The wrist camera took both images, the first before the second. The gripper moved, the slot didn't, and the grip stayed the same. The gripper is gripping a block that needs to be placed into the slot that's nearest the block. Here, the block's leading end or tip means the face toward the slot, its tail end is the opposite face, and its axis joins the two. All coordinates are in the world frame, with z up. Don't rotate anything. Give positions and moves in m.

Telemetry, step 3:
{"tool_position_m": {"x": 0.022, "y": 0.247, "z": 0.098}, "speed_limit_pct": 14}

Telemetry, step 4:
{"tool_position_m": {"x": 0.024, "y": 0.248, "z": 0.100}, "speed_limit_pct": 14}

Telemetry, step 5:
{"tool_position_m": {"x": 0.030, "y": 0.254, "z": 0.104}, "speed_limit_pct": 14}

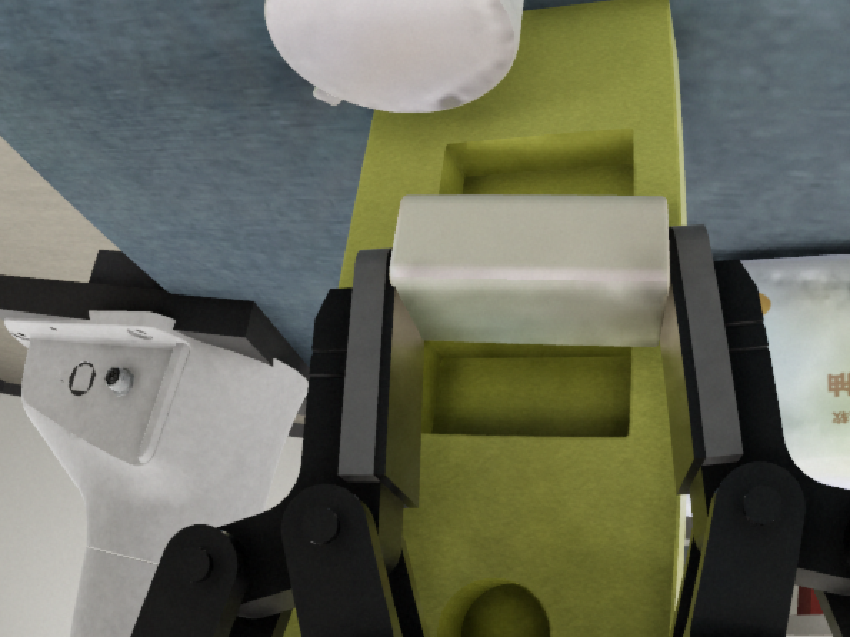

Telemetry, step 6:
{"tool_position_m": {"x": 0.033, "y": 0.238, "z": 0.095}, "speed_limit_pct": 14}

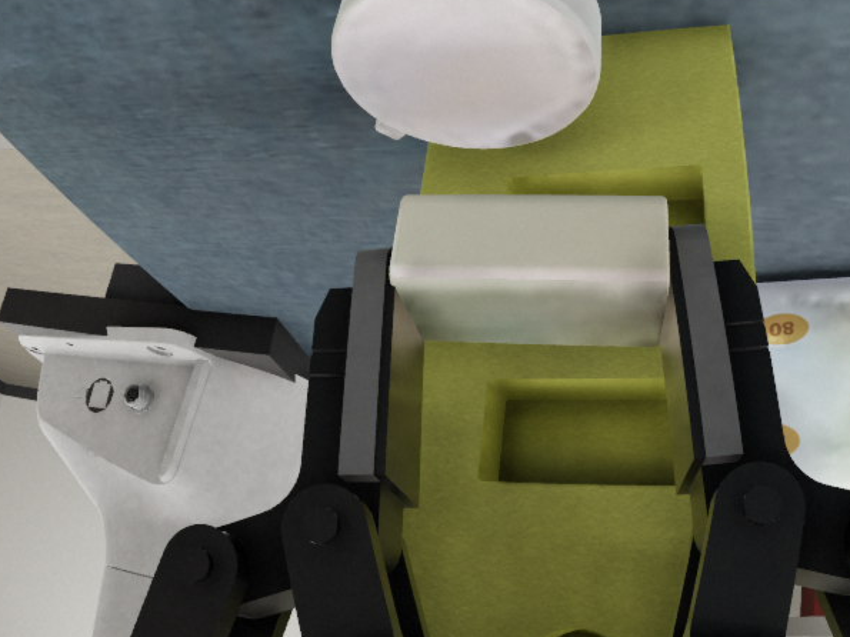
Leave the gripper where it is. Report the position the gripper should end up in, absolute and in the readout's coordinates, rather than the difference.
{"x": 0.033, "y": 0.238, "z": 0.095}
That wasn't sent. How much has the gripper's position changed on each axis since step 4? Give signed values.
{"x": 0.009, "y": -0.010, "z": -0.005}
